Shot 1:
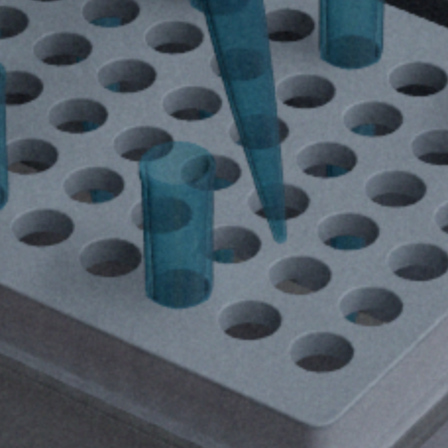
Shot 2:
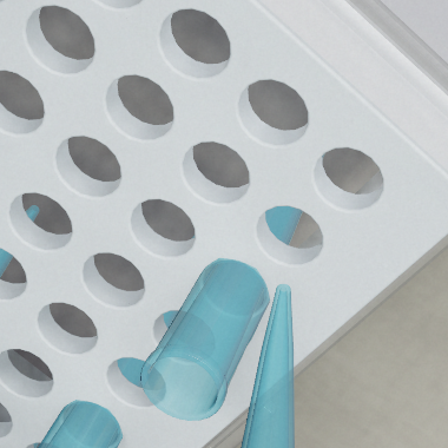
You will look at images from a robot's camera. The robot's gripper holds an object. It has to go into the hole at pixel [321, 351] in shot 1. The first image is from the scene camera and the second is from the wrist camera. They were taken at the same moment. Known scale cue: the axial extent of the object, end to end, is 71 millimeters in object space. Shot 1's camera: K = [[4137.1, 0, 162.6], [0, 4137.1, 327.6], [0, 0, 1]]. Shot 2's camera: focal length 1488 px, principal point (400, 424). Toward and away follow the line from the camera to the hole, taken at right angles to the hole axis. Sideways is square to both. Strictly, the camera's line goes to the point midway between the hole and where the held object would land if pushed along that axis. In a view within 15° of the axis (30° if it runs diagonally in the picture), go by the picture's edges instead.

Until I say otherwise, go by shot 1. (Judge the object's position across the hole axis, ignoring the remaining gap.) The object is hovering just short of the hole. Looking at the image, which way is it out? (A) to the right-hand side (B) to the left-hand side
B
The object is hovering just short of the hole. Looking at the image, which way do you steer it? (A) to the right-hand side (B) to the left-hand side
A
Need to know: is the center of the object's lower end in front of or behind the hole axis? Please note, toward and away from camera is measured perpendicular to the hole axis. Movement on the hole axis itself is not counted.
Behind
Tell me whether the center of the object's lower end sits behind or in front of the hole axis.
Behind
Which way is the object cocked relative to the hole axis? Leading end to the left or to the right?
Right
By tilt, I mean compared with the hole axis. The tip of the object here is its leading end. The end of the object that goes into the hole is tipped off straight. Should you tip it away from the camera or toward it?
toward
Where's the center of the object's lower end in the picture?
(280, 238)
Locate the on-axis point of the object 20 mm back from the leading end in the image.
(258, 128)
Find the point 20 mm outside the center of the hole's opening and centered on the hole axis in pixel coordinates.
(322, 219)
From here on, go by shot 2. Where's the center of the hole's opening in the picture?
(347, 180)
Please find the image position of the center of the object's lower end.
(283, 289)
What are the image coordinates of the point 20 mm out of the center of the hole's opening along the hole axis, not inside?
(299, 281)
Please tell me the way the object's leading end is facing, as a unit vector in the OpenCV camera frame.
[0.01, -0.74, 0.67]
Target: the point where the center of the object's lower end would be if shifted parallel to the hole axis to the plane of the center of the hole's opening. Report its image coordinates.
(320, 214)
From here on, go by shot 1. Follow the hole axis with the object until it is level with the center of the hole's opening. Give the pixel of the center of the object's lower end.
(280, 336)
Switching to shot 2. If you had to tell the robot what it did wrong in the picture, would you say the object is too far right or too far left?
I'd say it's too far left.
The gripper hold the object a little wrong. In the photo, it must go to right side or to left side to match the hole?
Right side
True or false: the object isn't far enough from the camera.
False
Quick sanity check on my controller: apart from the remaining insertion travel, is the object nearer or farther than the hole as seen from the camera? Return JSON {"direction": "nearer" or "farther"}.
{"direction": "farther"}
